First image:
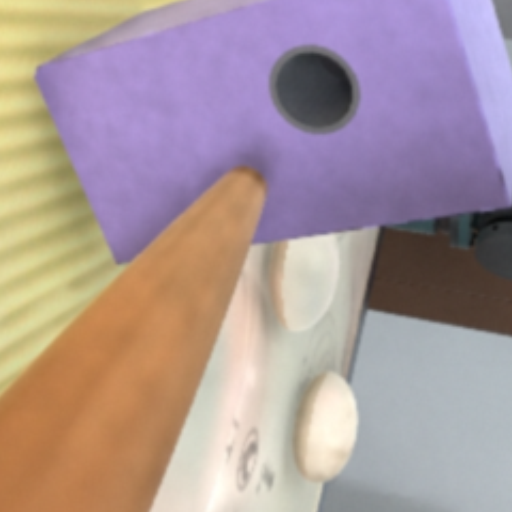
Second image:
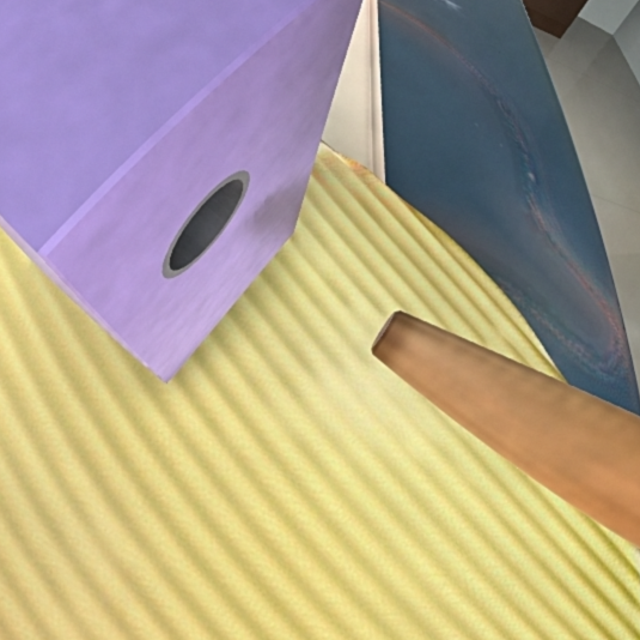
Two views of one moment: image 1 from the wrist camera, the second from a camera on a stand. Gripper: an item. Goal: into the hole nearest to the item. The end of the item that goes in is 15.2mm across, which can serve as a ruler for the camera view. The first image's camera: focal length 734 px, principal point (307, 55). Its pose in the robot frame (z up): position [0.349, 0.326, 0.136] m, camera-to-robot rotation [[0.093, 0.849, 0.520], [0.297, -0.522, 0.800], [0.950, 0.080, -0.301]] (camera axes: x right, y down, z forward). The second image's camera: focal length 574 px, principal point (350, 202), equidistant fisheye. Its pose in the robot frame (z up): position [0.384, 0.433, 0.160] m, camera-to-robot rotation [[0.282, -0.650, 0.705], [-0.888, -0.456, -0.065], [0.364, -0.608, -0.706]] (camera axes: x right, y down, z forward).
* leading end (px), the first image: (247, 183)
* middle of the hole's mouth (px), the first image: (313, 90)
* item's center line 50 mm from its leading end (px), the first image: (97, 416)
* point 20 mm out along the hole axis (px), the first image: (280, 129)
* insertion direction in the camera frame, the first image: [0.31, -0.32, 0.90]
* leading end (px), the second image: (382, 330)
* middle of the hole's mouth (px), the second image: (207, 225)
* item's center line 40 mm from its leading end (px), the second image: (584, 449)
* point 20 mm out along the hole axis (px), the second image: (314, 309)
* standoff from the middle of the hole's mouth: 30.1 mm
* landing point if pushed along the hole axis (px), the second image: (229, 213)
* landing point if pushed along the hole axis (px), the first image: (301, 117)
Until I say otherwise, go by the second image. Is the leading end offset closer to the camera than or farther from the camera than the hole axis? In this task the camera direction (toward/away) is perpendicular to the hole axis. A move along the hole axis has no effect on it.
farther
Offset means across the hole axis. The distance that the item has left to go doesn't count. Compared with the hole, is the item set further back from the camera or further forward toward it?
Further back
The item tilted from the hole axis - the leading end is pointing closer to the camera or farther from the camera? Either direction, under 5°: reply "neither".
neither
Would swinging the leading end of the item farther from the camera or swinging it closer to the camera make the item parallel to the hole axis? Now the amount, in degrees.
farther, 1°
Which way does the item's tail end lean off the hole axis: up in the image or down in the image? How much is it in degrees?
up, 4°
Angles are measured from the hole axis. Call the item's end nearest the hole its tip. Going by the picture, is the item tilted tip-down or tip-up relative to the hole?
tip-down
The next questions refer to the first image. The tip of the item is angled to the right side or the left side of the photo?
It is angled to the left side.
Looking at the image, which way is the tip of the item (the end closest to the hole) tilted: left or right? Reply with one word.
left
